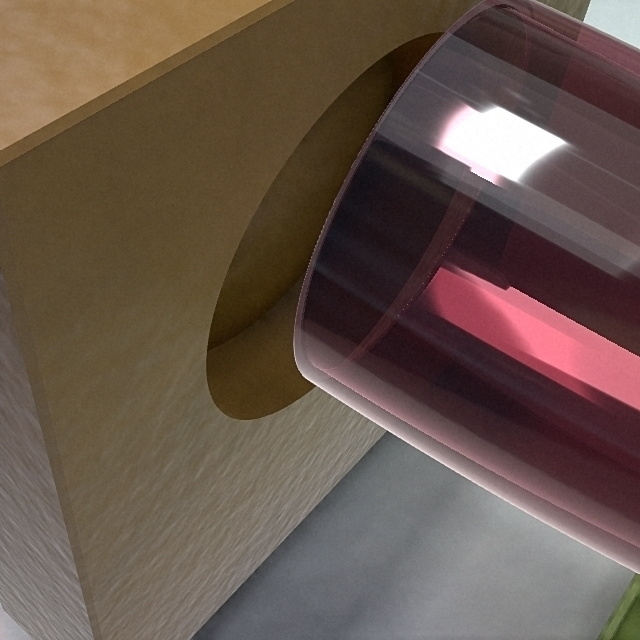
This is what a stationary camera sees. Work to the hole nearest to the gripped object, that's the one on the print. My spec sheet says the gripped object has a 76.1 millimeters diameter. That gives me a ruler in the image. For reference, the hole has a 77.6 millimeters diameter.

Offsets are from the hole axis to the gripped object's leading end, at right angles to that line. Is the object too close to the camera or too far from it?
Too far
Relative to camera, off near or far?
Far
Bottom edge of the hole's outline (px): (247, 420)
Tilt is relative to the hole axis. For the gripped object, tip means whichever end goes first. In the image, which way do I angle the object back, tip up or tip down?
Tip up
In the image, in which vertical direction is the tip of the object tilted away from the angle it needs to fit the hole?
Down
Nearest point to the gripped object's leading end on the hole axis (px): (378, 254)
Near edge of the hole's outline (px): (264, 195)
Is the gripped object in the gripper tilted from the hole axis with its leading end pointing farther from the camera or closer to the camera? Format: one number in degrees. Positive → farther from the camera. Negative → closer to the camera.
-3
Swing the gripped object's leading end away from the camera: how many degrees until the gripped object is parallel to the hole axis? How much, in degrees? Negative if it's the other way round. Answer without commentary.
3
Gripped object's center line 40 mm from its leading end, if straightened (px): (618, 316)
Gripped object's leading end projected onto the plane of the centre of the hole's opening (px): (397, 186)
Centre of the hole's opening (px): (356, 240)
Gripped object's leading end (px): (420, 199)
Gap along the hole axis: 5 mm
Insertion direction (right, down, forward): [-0.77, -0.53, 0.35]
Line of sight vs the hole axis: 68°
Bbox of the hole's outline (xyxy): [206, 33, 480, 420]
